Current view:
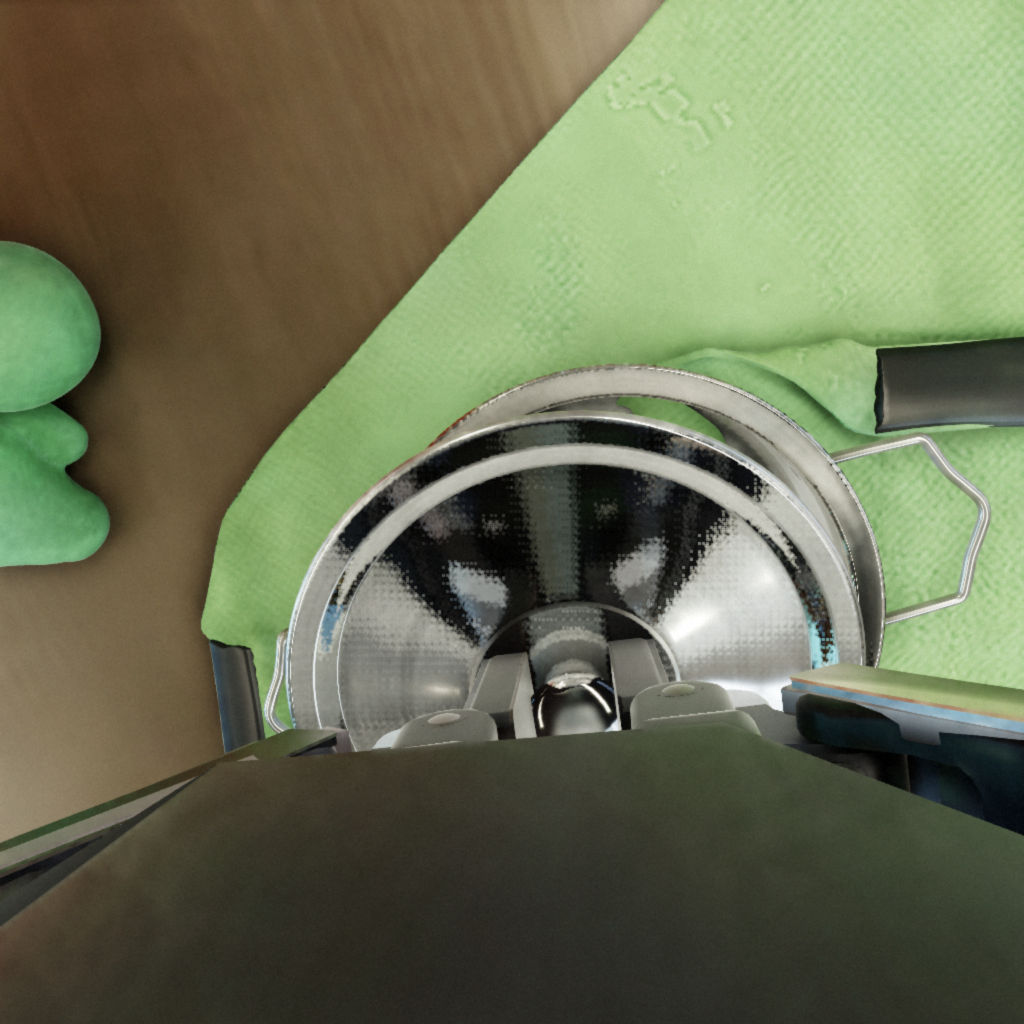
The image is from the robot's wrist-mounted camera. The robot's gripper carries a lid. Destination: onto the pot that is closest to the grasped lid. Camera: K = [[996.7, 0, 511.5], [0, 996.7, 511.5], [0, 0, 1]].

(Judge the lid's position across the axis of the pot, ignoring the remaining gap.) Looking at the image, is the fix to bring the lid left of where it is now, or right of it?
The fix is to bring it right.
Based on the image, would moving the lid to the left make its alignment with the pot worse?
Yes
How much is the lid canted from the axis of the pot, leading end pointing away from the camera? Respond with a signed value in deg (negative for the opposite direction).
-8
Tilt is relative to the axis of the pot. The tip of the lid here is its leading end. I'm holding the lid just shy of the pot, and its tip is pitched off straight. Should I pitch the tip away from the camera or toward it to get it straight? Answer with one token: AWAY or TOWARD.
AWAY
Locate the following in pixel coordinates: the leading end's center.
[573, 683]
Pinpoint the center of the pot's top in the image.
[621, 629]
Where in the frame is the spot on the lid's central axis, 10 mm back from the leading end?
[577, 717]
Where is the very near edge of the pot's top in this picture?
[571, 367]
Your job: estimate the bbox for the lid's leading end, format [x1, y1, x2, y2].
[287, 408, 861, 905]
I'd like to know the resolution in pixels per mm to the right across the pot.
5.3
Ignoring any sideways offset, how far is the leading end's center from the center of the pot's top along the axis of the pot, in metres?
0.0196 m
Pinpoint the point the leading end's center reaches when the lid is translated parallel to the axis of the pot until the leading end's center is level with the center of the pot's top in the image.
[568, 641]
